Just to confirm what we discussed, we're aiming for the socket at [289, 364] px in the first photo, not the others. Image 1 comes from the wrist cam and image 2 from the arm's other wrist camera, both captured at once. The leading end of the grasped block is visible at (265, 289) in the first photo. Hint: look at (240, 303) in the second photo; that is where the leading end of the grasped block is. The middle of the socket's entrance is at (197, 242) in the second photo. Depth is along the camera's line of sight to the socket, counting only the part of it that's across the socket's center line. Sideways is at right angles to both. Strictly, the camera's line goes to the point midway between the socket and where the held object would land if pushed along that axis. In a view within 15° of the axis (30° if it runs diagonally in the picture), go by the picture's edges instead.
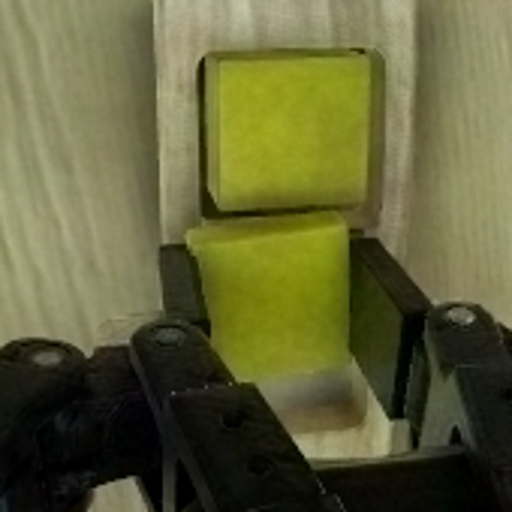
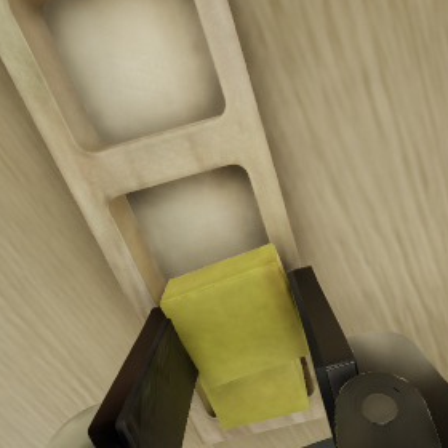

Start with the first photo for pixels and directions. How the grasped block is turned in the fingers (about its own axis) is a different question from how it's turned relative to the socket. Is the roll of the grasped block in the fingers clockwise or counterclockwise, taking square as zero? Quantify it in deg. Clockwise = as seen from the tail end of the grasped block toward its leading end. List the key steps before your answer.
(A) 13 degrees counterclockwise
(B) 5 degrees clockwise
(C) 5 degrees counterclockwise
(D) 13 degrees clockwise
Across its leading end, its midline runs from (191, 299) to (338, 278)
Square in the fingers, that would run from (191, 292) to (338, 285)
So it's rolled about 5° counterclockwise
Answer: C

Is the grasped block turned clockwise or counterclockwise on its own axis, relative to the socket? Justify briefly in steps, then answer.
Across its leading end, its midline runs from (191, 299) to (338, 278)
Matched to the socket, that would run from (191, 293) to (338, 284)
So it's rolled about 5° counterclockwise
Answer: counterclockwise

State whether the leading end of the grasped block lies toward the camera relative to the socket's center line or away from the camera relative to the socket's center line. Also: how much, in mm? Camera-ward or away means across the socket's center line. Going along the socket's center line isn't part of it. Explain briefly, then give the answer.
The first photo: leading end at (265, 289), socket at (289, 364)
The second photo: leading end at (240, 303), socket at (197, 242)
Let g be the gap along the axis, d the offset away from the first photo's camera, and s the offset to the right in the first photo
s ≈ 3.0 mm
In the first photo it looks -16.3 mm out along the axis: 0.51 g + 0.86 d - 0.01 s = -16.3
In the second photo it looks 13.1 mm out along the axis: 0.49 g - 0.41 d + 0.77 s = 13.1
Solving: g = 4.1 mm, d = -21.4 mm
Answer: toward, 21.4 mm

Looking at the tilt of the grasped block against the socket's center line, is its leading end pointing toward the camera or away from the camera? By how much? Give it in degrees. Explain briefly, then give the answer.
If it were straight, the grasped block would be seen about 25° from end-on
It's seen about 25° from end-on
Its tail end leans 25 - 25 = 0°
Answer: 0 degrees

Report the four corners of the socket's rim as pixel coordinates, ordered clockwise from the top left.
(201, 291), (378, 278), (365, 427), (201, 443)

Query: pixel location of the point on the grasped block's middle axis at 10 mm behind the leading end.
(275, 307)

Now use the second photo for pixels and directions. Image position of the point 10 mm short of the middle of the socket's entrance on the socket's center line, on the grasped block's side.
(191, 261)

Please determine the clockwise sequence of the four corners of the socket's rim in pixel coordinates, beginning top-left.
(103, 199), (244, 160), (280, 280), (157, 312)

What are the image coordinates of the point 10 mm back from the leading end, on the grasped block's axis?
(240, 328)

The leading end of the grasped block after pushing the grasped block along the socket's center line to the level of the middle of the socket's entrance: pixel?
(240, 294)

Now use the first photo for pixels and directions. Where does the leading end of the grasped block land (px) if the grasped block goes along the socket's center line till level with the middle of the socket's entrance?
(261, 281)
